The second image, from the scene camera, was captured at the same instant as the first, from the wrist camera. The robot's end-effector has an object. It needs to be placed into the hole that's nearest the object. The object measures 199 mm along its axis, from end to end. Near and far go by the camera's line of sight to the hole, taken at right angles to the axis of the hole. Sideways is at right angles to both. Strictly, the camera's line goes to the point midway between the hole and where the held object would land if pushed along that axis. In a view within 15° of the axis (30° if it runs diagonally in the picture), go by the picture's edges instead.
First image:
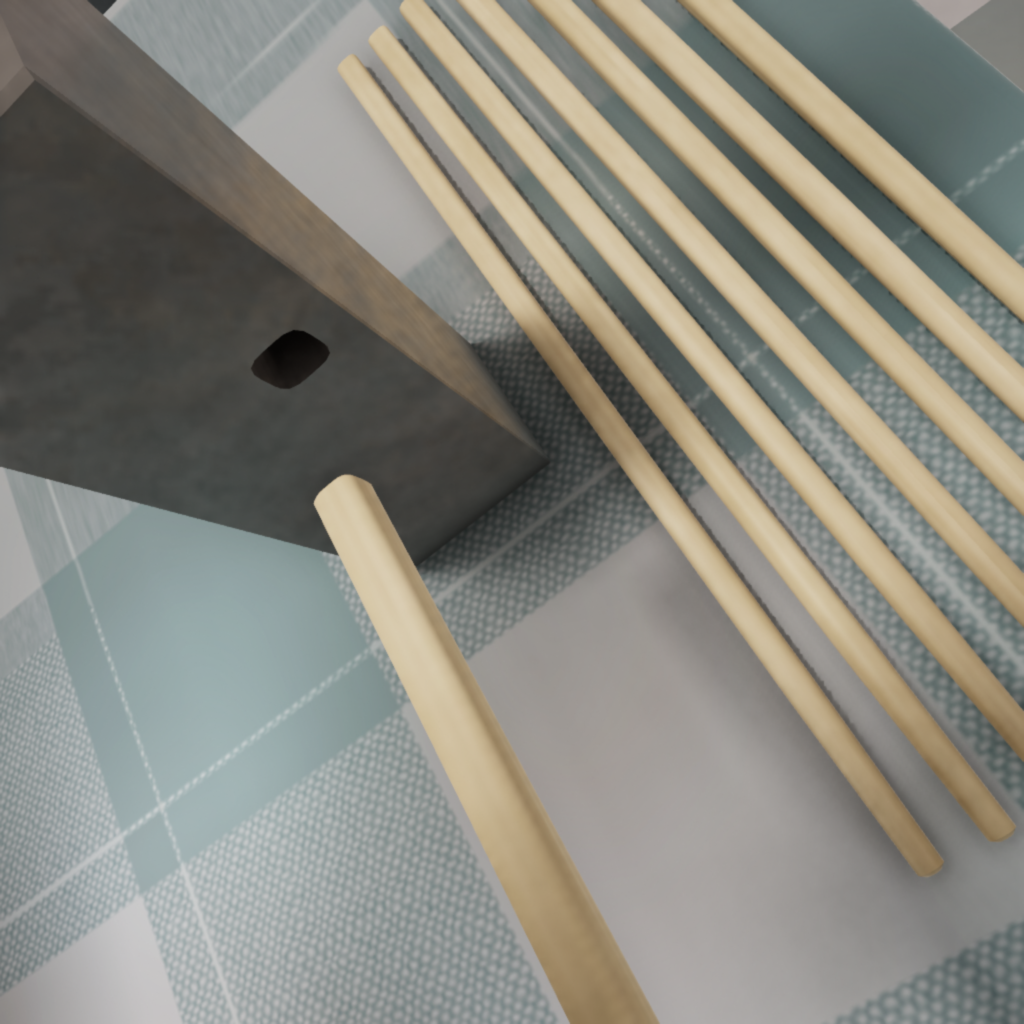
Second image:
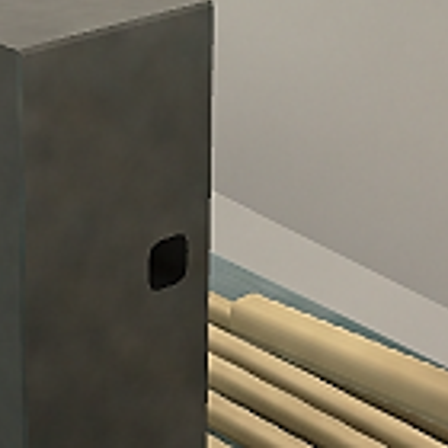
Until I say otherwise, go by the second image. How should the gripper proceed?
Swing the object's rear end 3° toward the bottom of the picture, pivoting on its leading end. Shift the object 2.0 mm toward the top of the picture and 1.7 mm further from the camera. Then guide it straight in.
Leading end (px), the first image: [341, 491]
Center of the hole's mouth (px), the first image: [291, 360]
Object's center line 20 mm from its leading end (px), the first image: [420, 645]
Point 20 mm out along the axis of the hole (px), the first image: [364, 493]
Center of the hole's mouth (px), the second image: [168, 262]
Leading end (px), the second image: [242, 313]
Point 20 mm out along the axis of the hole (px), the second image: [267, 309]
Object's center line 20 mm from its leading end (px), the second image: [354, 360]
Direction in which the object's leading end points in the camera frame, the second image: [-0.63, -0.13, 0.77]
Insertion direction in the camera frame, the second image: [-0.62, -0.18, 0.76]
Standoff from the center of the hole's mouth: 17.6 mm
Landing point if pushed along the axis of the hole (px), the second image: [155, 271]
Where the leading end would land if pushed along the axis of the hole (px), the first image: [279, 376]
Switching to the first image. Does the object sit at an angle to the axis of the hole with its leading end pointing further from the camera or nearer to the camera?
Further
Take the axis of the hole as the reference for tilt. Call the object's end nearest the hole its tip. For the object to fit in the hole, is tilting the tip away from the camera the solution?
No
